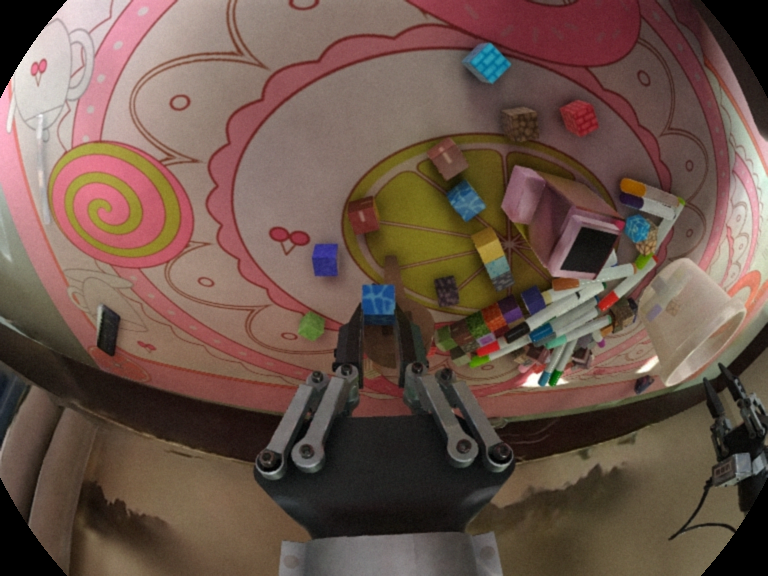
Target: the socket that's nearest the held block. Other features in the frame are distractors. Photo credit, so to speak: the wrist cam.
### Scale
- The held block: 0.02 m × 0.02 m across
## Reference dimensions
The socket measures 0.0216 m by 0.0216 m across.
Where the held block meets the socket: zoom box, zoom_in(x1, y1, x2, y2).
zoom_in(310, 240, 430, 360)
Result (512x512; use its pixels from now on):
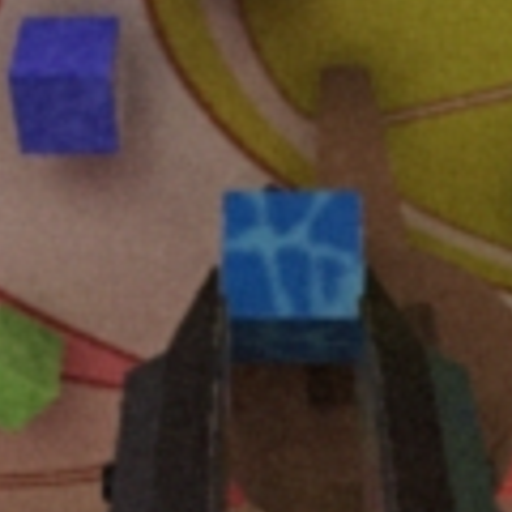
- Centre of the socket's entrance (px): (372, 353)
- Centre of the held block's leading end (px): (289, 303)
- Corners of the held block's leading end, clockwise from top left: (226, 244), (352, 244), (355, 364), (224, 364)
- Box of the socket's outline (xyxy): [302, 303, 446, 408]
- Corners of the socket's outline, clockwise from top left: (302, 305), (432, 303), (446, 404), (307, 408)
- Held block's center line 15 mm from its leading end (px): (291, 265)
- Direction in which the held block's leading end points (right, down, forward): [-0.04, 0.43, 0.90]
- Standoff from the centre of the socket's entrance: 9.6 mm
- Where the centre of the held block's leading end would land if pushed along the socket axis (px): (289, 344)

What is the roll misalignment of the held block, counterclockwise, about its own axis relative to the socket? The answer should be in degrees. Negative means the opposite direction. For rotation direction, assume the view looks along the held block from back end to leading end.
-1.1

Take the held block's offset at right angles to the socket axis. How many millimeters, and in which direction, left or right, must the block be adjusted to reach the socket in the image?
13.4 mm, right

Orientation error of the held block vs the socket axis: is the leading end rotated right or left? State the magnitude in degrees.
1.8° left

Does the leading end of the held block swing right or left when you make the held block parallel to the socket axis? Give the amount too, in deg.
1.8° right

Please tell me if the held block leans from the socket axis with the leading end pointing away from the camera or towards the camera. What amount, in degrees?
21.4° away

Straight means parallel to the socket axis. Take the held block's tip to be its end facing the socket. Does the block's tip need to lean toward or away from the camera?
It needs to lean toward the camera.
